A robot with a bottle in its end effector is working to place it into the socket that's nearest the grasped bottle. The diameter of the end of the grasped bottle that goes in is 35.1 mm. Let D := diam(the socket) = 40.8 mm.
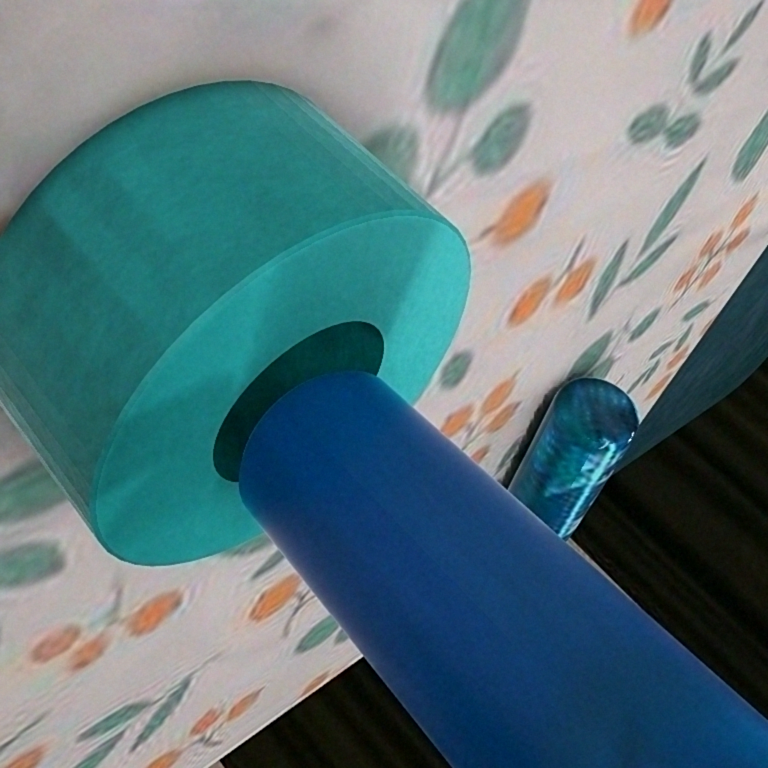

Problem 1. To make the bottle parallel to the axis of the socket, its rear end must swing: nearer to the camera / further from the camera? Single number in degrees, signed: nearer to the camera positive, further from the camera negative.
-16

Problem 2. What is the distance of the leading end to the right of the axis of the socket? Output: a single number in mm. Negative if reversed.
-3.2

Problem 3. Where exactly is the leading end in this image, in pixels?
[314, 442]

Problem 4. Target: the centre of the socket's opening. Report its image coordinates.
[302, 404]

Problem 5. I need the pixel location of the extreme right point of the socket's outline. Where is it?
[381, 333]

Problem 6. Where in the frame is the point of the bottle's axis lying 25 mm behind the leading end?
[391, 524]

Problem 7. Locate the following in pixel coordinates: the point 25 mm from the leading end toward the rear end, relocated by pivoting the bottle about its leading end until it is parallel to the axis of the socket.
[400, 538]

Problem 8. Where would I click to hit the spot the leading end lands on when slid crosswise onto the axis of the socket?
[325, 429]

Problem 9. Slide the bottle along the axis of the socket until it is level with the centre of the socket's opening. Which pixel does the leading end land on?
[291, 417]

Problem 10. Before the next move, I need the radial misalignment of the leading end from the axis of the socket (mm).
3.3 mm
